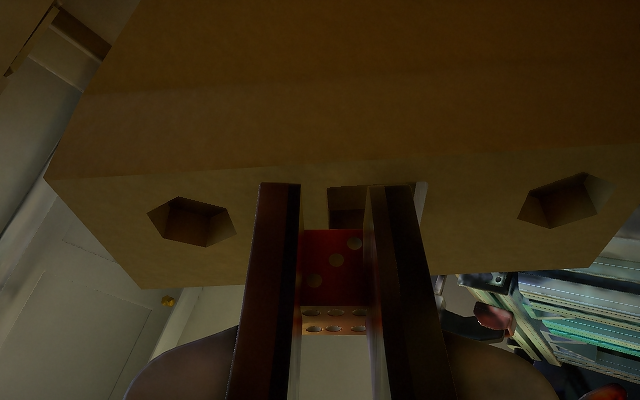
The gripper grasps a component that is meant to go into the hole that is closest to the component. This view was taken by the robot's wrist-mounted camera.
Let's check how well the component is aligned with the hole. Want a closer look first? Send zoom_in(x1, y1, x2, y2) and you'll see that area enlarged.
zoom_in(130, 10, 510, 390)
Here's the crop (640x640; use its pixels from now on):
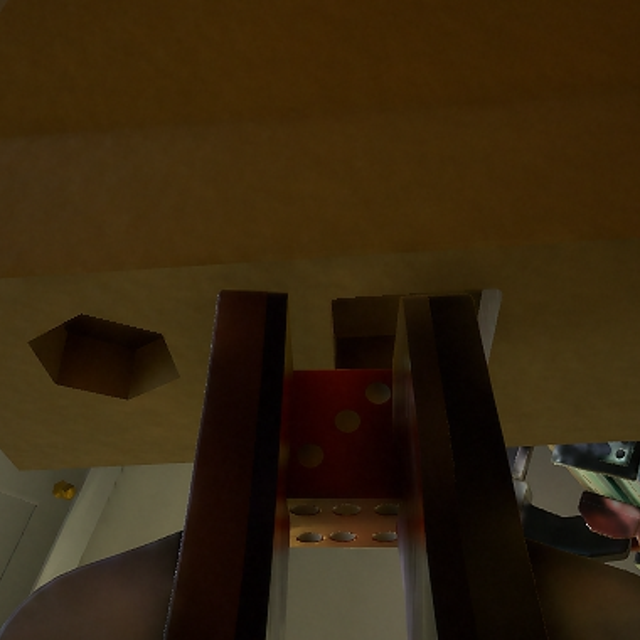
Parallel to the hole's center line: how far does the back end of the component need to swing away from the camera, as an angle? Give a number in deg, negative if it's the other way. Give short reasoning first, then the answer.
Leading end at (342, 401)
10 mm back along its center line: (342, 484)
If it were straight, that would be at (345, 483)
The difference has a component of 0.4 px away from the camera
At about 4.22 px/mm, that's 0.4 / 4.22 = 0.1 mm
Its back end leans asin(0.1 / 10) = 1° that way, so its leading end points toward the camera
Final answer: -1
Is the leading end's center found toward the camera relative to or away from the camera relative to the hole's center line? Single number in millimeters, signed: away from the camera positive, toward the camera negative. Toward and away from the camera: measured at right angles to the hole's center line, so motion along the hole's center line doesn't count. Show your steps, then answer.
Leading end at (342, 401), hole at (412, 343)
Gap along the axis ≈ 11.8 mm
Pushed straight in, it lands at (339, 317)
Its miss has a component of 30.5 px toward the camera
Scale that way ≈ 4.78 px/mm
Offset = 30.5 / 4.78 = 6.4 mm
Final answer: -6.4
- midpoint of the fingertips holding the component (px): (345, 365)
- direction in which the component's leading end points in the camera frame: [0.02, -0.80, 0.60]
